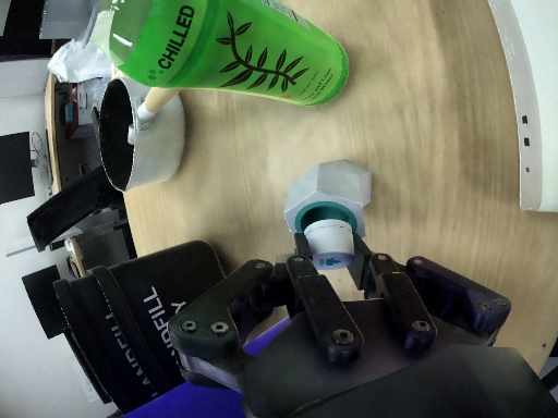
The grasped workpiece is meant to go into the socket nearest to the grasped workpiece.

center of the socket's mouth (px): (325, 225)
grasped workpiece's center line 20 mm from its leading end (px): (330, 261)
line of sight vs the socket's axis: 44 degrees
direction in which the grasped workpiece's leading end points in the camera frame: [0.02, -0.83, 0.55]
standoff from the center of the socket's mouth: 8.0 mm
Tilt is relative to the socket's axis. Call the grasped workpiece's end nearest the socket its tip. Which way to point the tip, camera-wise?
Away from the camera.
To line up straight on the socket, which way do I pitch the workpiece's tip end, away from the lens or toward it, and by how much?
Away from the lens, 16°
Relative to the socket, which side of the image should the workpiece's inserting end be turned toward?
Right
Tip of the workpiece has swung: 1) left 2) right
1
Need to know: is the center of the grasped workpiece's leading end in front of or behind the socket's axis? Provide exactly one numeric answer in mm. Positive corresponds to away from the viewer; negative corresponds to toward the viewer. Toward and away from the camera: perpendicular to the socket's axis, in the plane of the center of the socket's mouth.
-3.0
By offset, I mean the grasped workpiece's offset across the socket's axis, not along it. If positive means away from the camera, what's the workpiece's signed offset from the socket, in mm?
-3.0 mm
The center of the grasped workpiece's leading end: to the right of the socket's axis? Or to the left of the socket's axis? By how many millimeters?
right, 1.6 mm
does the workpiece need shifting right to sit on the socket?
no
